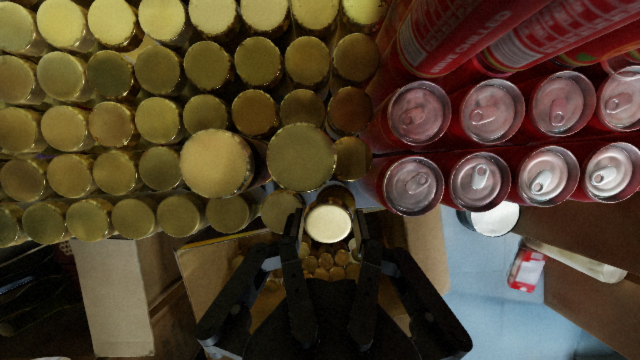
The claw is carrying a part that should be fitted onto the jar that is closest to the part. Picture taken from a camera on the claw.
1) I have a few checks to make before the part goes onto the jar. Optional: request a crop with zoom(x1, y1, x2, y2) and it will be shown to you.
zoom(280, 170, 380, 270)
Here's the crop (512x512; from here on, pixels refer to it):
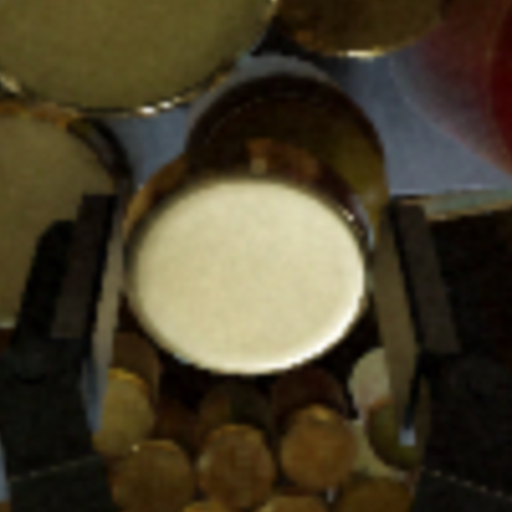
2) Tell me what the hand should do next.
Swing the part's rear end 6 degrees to the right and 17 degrees nearer to the camera, pivoting on its leading end. Move the part 11.7 mm to the right and 2.9 mm nearer to the camera. Then guide it straight on.
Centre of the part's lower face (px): (246, 246)
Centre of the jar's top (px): (291, 200)
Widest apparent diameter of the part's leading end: 249 px
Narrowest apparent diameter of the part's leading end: 209 px
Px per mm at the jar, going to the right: 4.5
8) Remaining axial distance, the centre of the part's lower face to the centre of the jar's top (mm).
Unclear at this size: probably 6 to 28 mm. A closer look would help.
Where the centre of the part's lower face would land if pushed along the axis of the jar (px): (243, 224)
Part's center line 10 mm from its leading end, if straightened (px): (248, 262)
